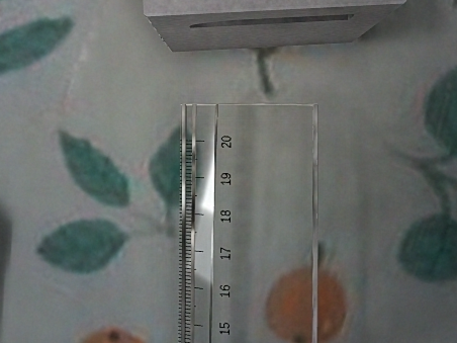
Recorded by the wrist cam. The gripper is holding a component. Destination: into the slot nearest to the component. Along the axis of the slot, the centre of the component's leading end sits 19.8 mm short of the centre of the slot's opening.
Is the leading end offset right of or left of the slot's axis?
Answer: Left
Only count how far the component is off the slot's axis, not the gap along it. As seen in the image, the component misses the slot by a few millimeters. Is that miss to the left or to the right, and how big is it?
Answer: To the left, 7.4 mm
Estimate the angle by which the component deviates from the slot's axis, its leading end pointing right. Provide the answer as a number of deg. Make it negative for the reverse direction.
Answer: 3.7
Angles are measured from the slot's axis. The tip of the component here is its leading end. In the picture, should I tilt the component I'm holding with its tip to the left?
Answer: Yes
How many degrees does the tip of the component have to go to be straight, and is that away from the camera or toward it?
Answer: 2.6°, away from the camera
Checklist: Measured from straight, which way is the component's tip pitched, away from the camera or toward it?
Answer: The tip is pitched 2.6° toward the camera.
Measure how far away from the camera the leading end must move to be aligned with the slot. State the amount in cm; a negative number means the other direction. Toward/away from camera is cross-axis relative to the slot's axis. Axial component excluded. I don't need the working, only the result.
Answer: -0.84
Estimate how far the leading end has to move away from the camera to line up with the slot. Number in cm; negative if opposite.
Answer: -0.84
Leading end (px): (248, 102)
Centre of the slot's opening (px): (271, 21)
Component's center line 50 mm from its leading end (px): (247, 290)
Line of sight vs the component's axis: 89.2°
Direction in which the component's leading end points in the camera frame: [0.00, -1.00, 0.02]
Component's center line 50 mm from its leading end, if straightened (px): (259, 293)
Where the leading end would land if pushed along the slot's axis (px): (243, 30)
